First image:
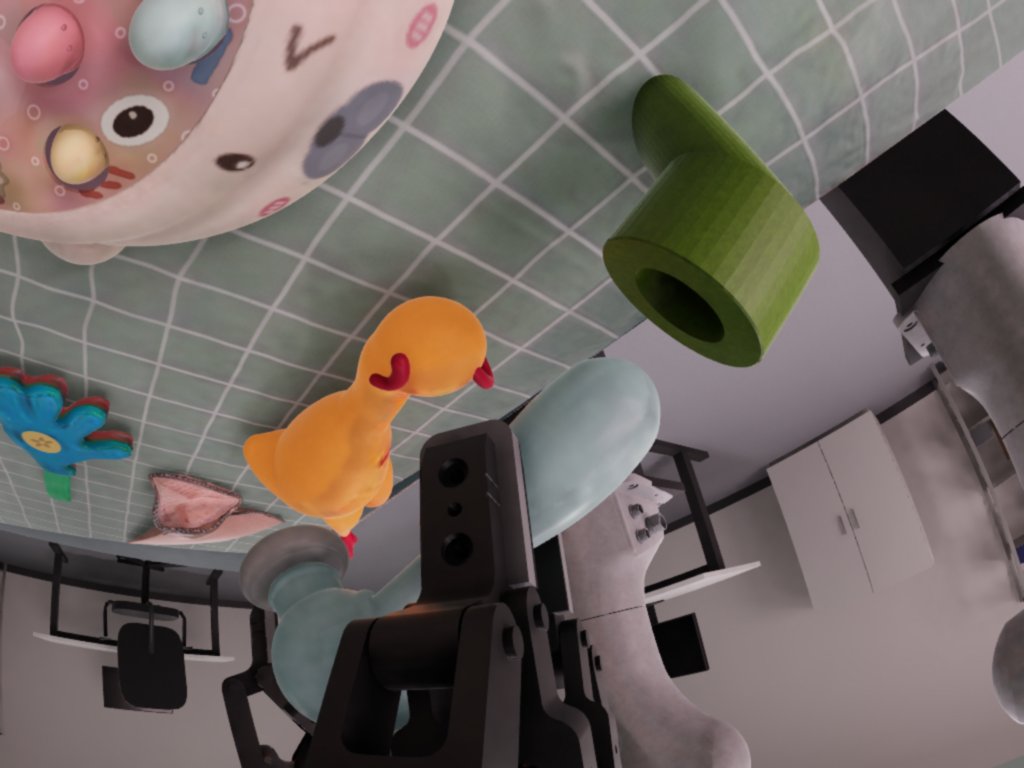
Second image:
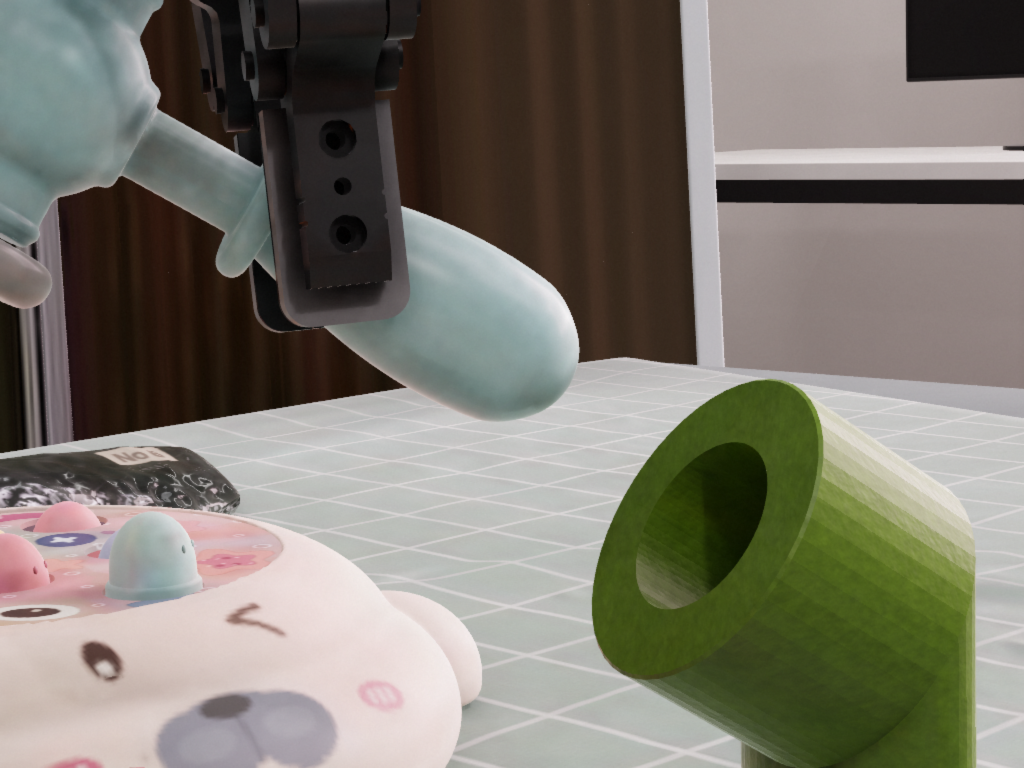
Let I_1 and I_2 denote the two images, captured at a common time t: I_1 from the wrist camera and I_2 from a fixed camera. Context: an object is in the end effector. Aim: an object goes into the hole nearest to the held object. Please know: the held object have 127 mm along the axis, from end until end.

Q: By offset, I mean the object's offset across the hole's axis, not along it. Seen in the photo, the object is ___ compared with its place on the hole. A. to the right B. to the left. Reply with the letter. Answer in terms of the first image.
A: A
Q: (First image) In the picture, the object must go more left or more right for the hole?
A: More left
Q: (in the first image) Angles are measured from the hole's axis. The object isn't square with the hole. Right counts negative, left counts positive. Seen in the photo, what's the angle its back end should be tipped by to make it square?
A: -7°
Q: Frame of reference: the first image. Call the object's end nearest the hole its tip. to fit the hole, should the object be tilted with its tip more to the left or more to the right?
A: left
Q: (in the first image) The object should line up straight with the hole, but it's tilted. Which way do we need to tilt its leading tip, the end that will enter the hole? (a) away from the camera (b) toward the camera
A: b
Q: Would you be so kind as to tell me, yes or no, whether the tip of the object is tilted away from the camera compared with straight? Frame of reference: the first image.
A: Yes
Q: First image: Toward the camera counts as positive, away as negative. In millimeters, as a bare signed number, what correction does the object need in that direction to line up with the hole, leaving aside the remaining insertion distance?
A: -19.9
